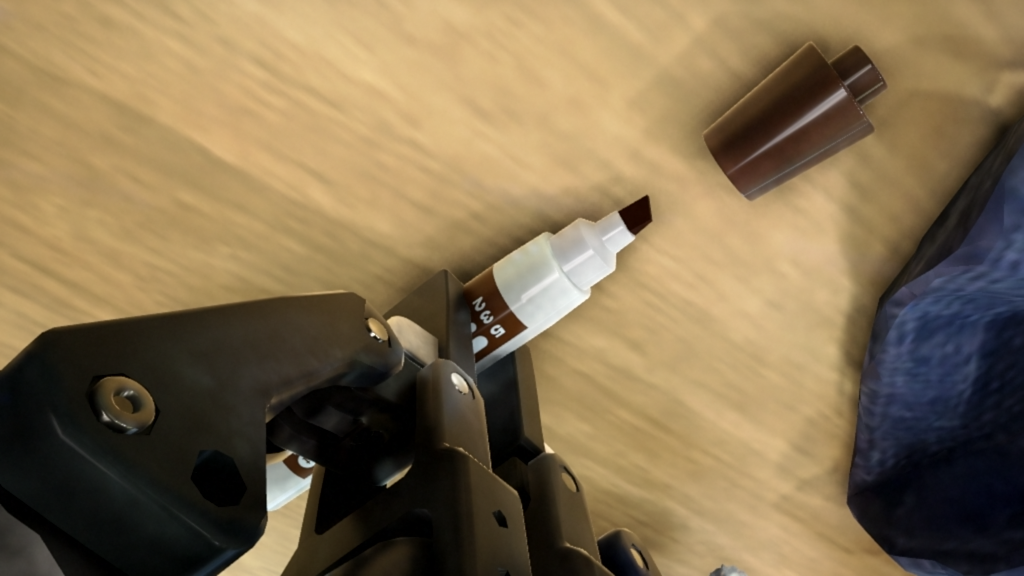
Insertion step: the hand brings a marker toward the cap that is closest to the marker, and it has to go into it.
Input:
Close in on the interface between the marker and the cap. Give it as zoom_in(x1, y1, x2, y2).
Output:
zoom_in(460, 70, 800, 410)
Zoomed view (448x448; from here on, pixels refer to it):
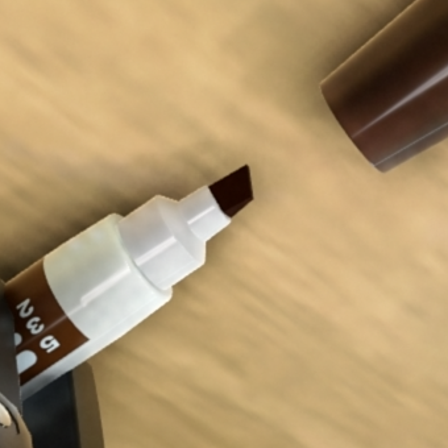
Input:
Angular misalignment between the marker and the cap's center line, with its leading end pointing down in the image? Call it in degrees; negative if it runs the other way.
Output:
1.0
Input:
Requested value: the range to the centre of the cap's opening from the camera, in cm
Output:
15.0 cm
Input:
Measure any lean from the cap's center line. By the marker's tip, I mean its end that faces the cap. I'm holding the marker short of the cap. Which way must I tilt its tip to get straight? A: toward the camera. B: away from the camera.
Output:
A
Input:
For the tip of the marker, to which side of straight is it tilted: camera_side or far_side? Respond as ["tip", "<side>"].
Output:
["tip", "far_side"]
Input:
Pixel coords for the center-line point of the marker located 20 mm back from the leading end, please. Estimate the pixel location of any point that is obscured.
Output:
x=144, y=250
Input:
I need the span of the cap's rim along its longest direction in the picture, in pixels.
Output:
101
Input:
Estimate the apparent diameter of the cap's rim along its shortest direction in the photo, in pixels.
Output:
14
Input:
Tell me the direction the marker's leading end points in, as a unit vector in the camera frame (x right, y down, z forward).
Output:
[0.78, -0.54, -0.32]
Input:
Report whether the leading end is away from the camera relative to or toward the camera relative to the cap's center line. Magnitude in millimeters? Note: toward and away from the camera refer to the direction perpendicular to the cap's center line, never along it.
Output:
2 mm away
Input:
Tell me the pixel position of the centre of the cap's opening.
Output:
x=352, y=128
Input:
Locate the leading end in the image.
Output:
x=254, y=174
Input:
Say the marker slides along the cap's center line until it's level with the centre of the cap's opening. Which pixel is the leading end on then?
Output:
x=342, y=111
